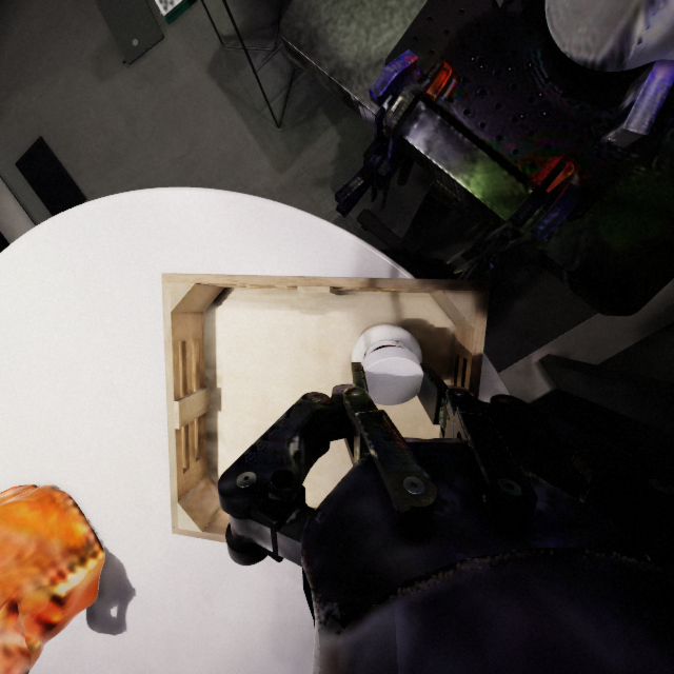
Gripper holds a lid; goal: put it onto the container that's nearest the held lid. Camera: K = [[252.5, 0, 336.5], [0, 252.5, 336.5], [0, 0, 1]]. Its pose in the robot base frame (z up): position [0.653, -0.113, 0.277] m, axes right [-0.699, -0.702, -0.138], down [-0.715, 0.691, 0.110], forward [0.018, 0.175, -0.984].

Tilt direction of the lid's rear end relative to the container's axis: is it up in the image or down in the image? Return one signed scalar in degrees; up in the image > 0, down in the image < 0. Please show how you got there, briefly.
Leading end at (389, 371)
10 mm back along its center line: (391, 382)
If it were straight, that would be at (390, 375)
The difference has a component of 6.8 px down in the image
At about 1.58 px/mm, that's 6.8 / 1.58 = 4.3 mm
Its rear end leans asin(4.3 / 10) = 25° that way, so its leading end points up in the image
Answer: -25
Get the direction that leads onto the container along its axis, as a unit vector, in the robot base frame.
[0.00, 0.00, -1.00]
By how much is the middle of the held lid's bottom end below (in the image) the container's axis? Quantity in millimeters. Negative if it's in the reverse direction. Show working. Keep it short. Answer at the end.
Leading end at (389, 371), container at (388, 366)
Gap along the axis ≈ 12.6 mm
Pushed straight on, it lands at (388, 367)
Its miss has a component of 0.4 px down in the image
Scale that way ≈ 1.39 px/mm
Offset = 0.4 / 1.39 = 0.3 mm
Answer: 0.3
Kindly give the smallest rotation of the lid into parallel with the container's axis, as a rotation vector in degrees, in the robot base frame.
[13, 23, 0]
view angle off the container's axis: 13°
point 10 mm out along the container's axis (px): (388, 370)
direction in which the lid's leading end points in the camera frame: [0.01, -0.53, 0.85]
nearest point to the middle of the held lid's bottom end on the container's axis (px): (389, 371)
